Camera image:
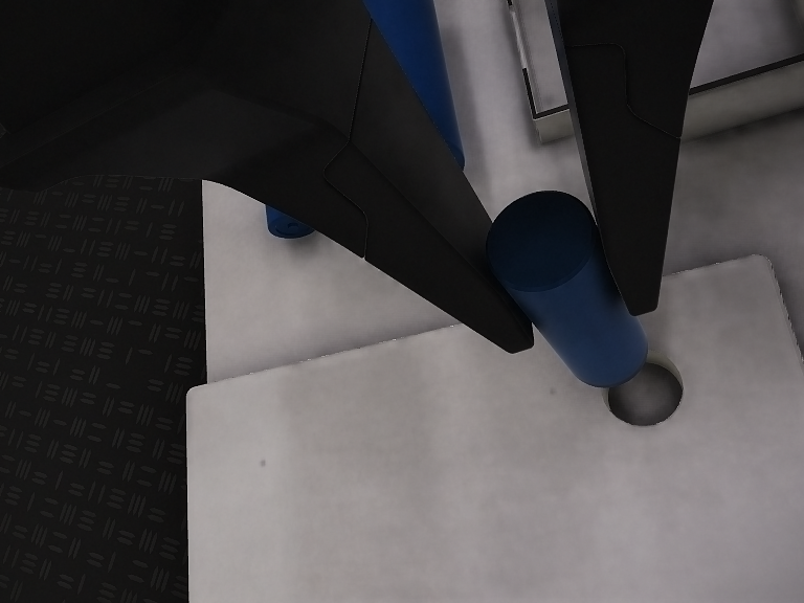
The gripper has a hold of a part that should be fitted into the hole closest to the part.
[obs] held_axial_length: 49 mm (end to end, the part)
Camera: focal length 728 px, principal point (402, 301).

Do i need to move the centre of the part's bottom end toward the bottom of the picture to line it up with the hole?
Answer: Yes
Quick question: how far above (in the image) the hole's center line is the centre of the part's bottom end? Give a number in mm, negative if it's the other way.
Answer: 3.9
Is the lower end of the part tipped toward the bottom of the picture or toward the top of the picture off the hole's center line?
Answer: Down
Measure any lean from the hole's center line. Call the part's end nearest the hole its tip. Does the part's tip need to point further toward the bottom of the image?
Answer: No
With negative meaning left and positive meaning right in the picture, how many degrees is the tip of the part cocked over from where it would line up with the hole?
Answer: 4°
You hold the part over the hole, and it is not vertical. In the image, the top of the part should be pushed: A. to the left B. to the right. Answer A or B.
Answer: B
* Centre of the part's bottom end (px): (605, 349)
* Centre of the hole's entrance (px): (641, 386)
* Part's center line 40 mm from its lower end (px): (553, 264)
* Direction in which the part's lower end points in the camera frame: [0.43, 0.37, 0.82]
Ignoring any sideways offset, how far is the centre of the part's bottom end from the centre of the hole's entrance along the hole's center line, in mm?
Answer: Can't tell exactly from nearly end-on: about 13 to 31 mm. A side view would help.
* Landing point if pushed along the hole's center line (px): (616, 371)
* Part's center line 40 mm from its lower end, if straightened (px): (575, 286)
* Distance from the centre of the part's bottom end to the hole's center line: 6.2 mm
